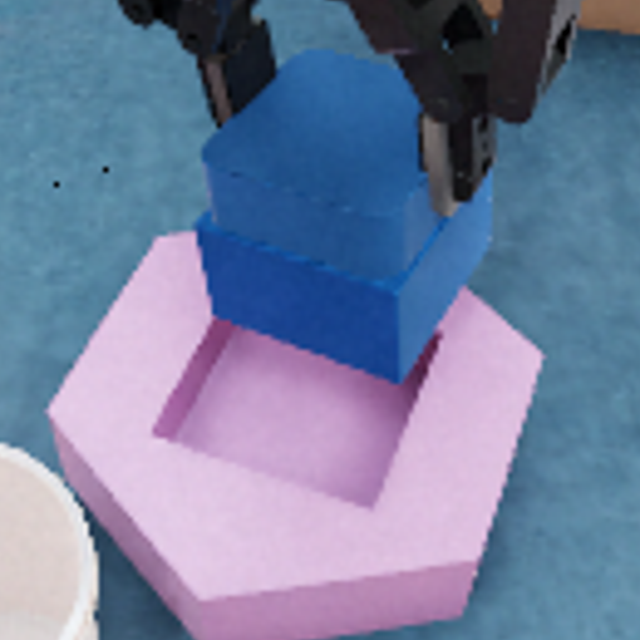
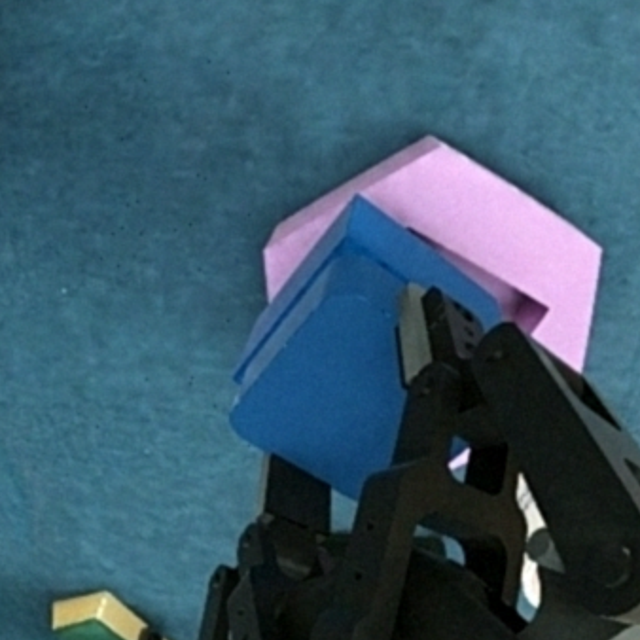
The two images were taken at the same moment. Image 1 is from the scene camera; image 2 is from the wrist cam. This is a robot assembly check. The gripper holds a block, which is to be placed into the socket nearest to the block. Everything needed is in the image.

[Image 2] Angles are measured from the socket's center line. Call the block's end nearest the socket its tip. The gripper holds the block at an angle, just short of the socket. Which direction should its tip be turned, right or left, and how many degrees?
Left, 5.1 degrees
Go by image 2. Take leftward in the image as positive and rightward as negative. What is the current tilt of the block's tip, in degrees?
-5.1°
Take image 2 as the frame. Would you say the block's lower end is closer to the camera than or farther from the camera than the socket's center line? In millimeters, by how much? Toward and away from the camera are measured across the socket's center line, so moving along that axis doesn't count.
24.3 mm closer
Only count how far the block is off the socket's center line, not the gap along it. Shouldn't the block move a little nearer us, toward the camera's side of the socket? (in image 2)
No
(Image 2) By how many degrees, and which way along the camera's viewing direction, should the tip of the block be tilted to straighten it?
5.3° away from the camera
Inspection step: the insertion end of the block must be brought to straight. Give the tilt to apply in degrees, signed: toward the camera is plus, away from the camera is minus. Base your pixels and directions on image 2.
-5.3°
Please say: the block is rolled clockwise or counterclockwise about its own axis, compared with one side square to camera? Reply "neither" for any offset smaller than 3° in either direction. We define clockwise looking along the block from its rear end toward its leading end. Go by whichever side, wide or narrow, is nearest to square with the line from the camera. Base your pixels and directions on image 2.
clockwise
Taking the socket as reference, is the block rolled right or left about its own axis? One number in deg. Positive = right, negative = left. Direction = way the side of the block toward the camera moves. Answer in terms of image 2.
+8.5
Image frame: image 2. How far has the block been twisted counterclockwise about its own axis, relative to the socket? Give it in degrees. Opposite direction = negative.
-8.5
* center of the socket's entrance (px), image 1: (301, 381)
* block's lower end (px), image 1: (353, 278)
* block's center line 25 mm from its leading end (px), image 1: (349, 219)
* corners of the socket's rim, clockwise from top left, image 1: (241, 270), (443, 332), (373, 511), (148, 434)
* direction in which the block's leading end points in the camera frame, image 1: [-0.03, 0.66, 0.75]
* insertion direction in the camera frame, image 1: [-0.16, 0.63, 0.76]
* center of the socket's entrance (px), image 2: (436, 338)
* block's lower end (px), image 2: (374, 310)
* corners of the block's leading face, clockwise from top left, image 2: (356, 191), (498, 300), (388, 405), (255, 320)
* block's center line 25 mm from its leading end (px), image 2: (370, 348)
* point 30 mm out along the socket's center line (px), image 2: (446, 375)
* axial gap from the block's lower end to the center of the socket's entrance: 15.8 mm
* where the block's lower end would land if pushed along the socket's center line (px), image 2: (373, 294)
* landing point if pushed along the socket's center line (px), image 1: (350, 311)
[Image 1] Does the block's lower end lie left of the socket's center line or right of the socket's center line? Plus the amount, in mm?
14.2 mm right
